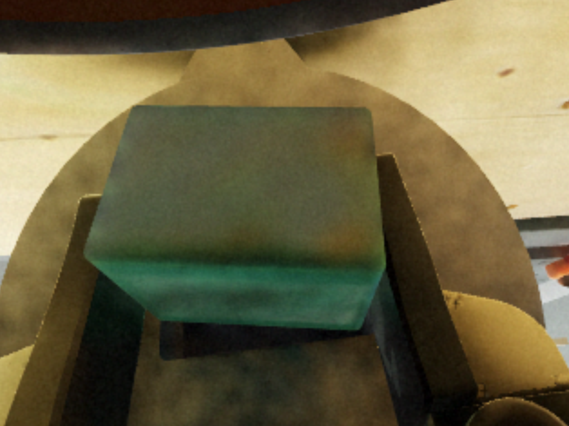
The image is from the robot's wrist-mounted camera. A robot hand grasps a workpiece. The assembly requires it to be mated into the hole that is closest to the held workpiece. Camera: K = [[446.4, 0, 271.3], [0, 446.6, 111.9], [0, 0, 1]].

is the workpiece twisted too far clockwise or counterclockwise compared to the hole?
clockwise
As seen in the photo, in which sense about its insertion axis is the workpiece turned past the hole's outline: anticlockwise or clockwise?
clockwise
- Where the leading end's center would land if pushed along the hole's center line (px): (263, 266)
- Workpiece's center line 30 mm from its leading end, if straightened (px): (248, 207)
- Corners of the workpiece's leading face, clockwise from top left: (180, 201), (354, 206), (361, 332), (156, 321)
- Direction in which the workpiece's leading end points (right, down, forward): [0.06, 0.61, 0.79]
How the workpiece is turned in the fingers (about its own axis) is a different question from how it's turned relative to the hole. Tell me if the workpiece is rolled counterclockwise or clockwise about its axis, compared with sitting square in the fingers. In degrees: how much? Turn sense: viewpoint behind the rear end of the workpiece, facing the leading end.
Clockwise, 9°
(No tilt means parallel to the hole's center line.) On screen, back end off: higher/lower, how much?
Higher, 4°
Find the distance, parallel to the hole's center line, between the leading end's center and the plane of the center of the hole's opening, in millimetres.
Unclear from nearly end-on: roughly 0 to 12 mm. A look from the side would settle it.
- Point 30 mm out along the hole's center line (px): (249, 224)
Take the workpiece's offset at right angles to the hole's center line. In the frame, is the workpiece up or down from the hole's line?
It's up from the line in the frame.
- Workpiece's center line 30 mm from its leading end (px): (246, 194)
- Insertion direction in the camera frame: [0.05, 0.55, 0.84]
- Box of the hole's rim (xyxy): [159, 194, 378, 362]
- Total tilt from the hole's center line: 4°
